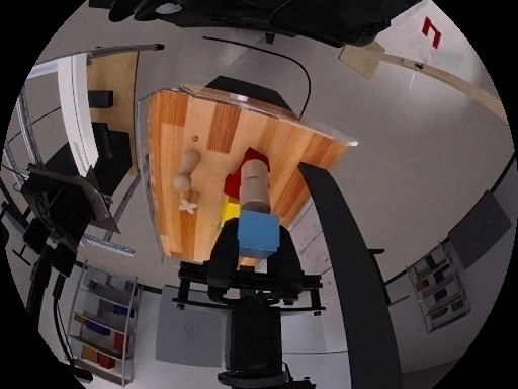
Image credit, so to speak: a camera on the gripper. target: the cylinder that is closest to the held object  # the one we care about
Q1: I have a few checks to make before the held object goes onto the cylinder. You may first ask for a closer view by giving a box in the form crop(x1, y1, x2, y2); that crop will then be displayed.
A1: crop(210, 150, 330, 270)
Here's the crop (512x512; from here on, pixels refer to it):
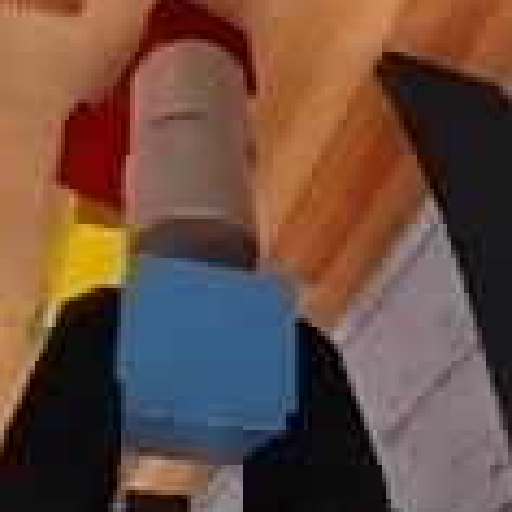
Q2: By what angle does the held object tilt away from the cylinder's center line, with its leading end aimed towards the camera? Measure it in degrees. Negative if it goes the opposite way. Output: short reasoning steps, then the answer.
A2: If it were straight, the held object would be seen about 52° from end-on
It's seen about 65° from end-on
Its rear end leans 65 - 52 = 13° away from the camera, so its leading end points towards the camera
Final answer: 13
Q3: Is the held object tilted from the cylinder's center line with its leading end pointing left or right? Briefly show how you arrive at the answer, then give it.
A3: Leading end at [195, 298]
20 mm back along its center line: [188, 397]
If it were straight, that would be at [201, 387]
The difference has a component of 13.1 px left
At about 5.67 px/mm, that's 13.1 / 5.67 = 2.3 mm
Its rear end leans asin(2.3 / 20) = 7° that way, so its leading end points right
Final answer: Right
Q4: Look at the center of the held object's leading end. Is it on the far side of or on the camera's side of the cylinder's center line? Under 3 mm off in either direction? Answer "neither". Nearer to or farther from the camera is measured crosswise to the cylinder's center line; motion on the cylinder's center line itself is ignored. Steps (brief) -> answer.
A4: Leading end at [195, 298], cylinder at [193, 261]
Gap along the axis ≈ 13.8 mm
Pushed straight on, it lands at [192, 244]
Its miss has a component of 17.3 px towards the camera
Scale that way ≈ 3.18 px/mm
Offset = 17.3 / 3.18 = 5.4 mm
Final answer: Camera's side
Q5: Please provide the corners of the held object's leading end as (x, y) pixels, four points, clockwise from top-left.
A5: [130, 250], [295, 277], [248, 336], [107, 314]
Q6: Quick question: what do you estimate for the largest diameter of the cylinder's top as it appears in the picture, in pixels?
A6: 136 px
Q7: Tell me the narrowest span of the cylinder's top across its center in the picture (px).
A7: 88 px
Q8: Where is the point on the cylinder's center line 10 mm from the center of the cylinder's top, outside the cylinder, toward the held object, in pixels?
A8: [195, 299]
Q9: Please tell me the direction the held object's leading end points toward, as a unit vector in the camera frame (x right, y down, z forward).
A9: [0.05, -0.83, 0.55]
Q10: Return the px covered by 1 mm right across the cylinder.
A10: 4.8
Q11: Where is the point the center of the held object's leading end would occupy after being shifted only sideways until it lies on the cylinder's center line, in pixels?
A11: [196, 314]
